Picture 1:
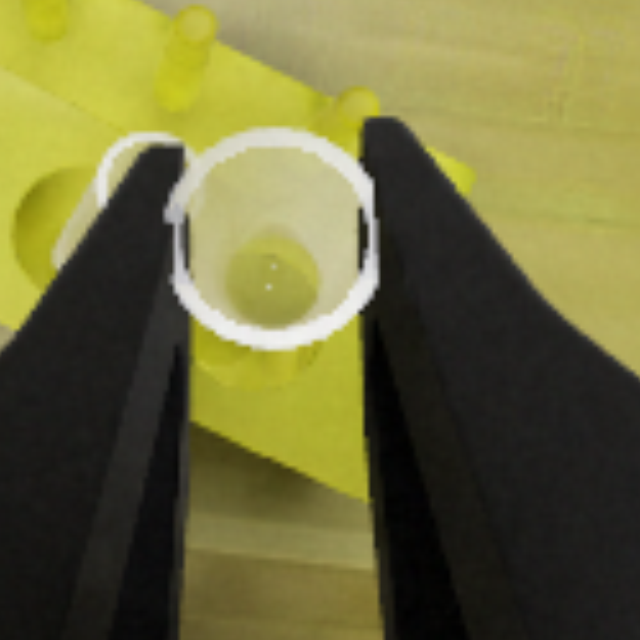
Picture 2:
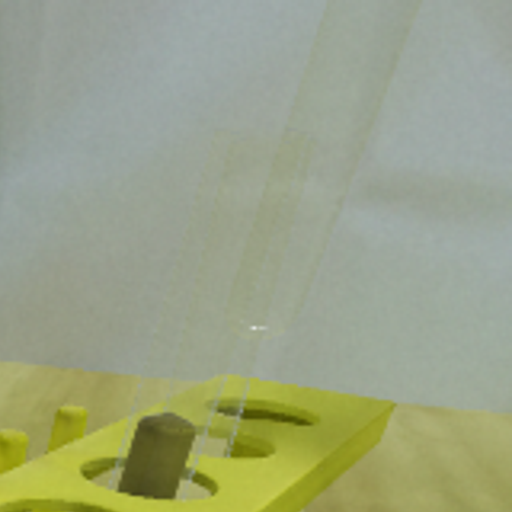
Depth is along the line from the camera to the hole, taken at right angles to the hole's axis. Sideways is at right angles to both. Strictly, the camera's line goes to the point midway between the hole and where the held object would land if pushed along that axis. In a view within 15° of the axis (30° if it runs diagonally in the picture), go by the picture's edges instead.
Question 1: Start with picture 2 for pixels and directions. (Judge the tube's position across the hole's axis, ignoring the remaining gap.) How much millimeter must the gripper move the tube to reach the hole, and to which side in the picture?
6.3 mm to the right

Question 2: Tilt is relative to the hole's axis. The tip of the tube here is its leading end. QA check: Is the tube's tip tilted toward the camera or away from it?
The tip is tilted 6° away from the camera.

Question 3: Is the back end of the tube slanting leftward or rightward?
It slants rightward.

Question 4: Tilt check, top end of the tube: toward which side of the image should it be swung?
Left

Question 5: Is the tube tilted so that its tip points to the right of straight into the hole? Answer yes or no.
no
